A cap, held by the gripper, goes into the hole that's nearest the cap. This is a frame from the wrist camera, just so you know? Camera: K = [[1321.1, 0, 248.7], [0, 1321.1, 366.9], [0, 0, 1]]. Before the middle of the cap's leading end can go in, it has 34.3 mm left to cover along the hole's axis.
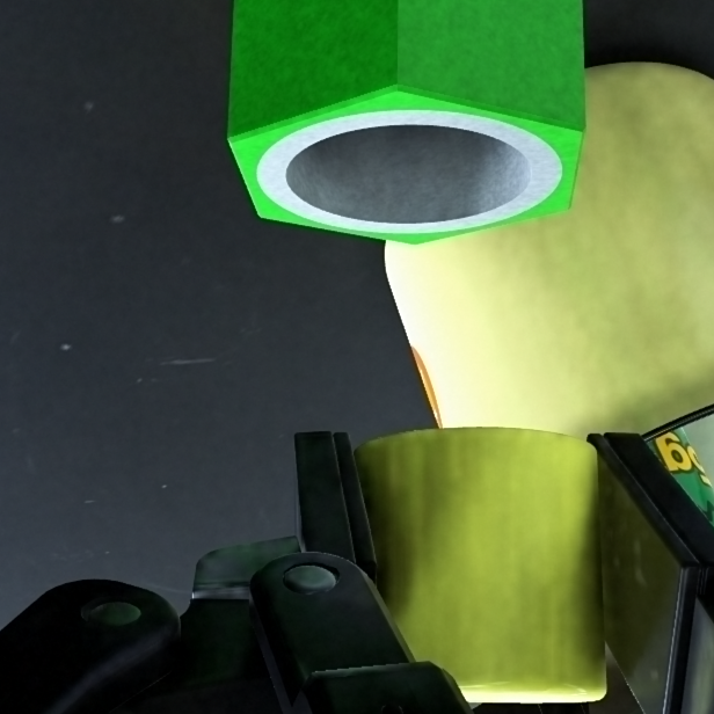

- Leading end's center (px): (472, 454)
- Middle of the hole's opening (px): (407, 178)
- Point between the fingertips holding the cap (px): (462, 503)
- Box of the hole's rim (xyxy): [286, 124, 532, 223]
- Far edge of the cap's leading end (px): (470, 477)
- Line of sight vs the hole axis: 66 deg
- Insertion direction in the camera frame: [0.04, -0.96, 0.26]
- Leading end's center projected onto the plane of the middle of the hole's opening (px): (471, 200)
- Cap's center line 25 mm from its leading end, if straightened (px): (473, 657)

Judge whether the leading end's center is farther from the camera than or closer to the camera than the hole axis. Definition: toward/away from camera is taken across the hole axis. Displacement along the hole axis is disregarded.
Farther

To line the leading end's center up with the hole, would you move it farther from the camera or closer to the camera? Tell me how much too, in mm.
Closer, 7.7 mm

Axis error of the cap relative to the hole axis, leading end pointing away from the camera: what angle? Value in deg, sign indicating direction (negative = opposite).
1

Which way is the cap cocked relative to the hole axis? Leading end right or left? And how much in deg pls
Left, 1 deg
